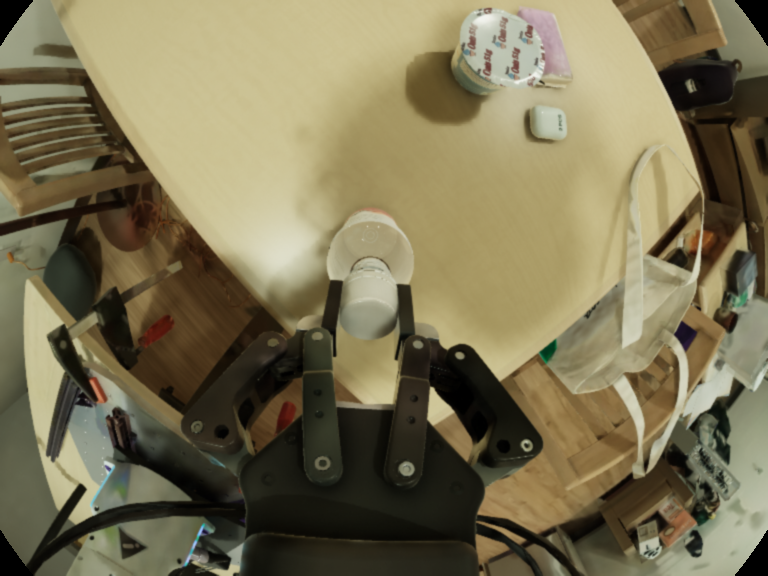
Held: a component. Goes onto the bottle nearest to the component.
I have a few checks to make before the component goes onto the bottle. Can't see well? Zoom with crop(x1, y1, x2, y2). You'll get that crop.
crop(320, 240, 420, 340)
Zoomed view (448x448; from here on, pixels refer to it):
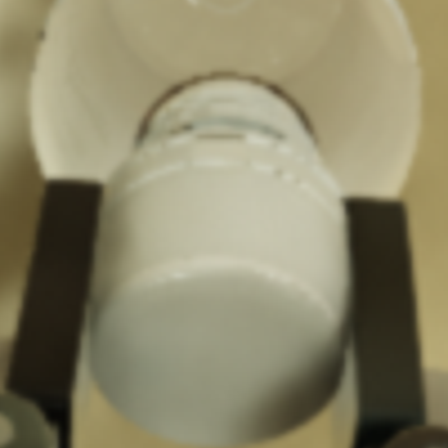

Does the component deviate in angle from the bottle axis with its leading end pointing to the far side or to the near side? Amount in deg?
20 deg to the near side

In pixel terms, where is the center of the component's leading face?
(222, 232)

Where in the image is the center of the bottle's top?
(225, 210)

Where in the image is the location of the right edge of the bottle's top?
(323, 211)

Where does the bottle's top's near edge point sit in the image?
(225, 115)

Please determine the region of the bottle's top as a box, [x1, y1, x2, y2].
[128, 116, 322, 301]

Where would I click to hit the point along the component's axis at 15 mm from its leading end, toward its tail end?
(218, 314)

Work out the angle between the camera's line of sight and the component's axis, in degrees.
39

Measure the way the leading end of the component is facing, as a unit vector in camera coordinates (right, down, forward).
[0.00, -0.62, 0.78]

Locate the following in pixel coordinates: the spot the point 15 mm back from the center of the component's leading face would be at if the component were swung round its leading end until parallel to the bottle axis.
(222, 275)

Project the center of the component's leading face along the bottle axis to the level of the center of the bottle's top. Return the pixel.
(223, 215)

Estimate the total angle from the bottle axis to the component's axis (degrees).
20
